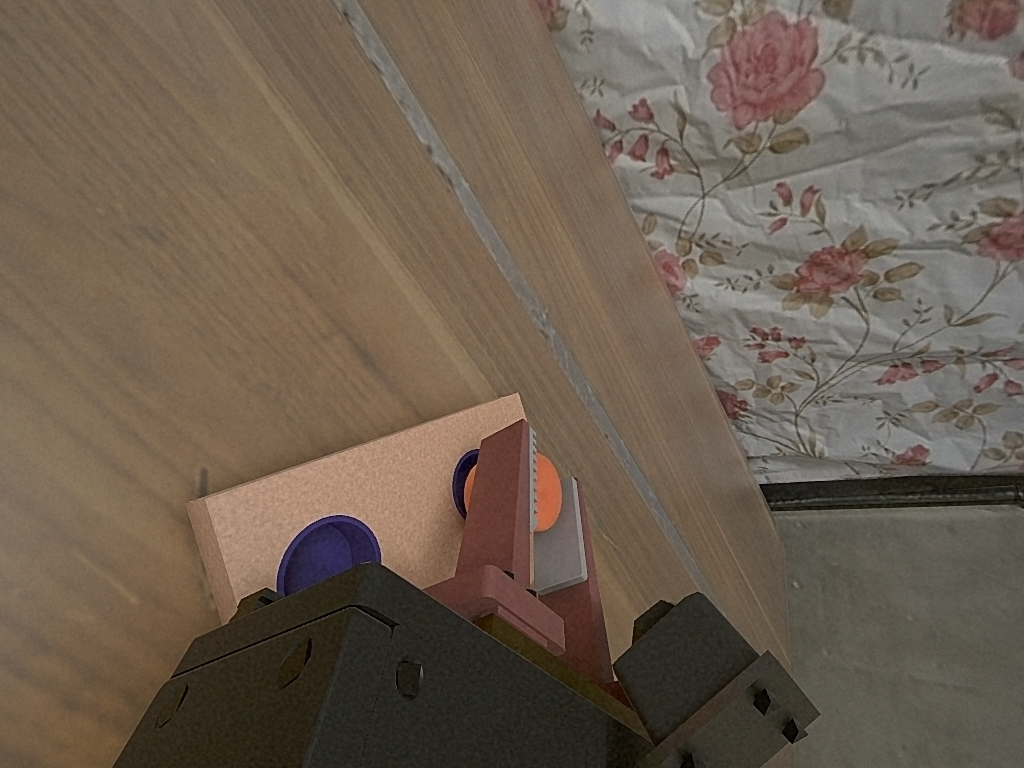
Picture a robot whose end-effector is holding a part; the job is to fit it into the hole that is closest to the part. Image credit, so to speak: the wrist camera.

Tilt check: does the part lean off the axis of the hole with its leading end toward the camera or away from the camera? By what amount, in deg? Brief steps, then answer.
If it were straight, the part would be seen about 46° from end-on
It's seen about 47° from end-on
Its tail end leans 47 - 46 = 1° away from the camera, so its leading end points toward the camera
Answer: 1 degree toward
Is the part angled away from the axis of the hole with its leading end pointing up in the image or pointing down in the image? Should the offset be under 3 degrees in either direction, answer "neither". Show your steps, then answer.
Leading end at (489, 496)
20 mm back along its center line: (530, 491)
If it were straight, that would be at (530, 493)
The difference has a component of 1.2 px up in the image
At about 2.91 px/mm, that's 1.2 / 2.91 = 0.4 mm
Its tail end leans asin(0.4 / 20) = 1° that way, so its leading end points down in the image
Answer: neither
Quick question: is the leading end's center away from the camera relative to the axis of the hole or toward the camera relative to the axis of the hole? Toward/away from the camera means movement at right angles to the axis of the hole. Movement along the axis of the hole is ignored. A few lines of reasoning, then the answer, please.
Leading end at (489, 496), hole at (481, 487)
Gap along the axis ≈ 11.0 mm
Pushed straight in, it lands at (470, 498)
Its miss has a component of 12.0 px toward the camera
Scale that way ≈ 1.77 px/mm
Offset = 12.0 / 1.77 = 6.8 mm
Answer: Toward
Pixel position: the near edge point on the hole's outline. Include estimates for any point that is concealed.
(455, 489)
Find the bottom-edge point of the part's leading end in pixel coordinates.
(493, 534)
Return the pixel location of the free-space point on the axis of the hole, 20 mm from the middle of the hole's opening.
(518, 483)
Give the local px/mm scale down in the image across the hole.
2.5
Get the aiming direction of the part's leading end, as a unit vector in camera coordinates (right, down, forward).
[-0.76, 0.25, 0.60]
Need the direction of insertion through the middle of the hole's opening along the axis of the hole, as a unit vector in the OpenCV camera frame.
[-0.75, 0.23, 0.62]
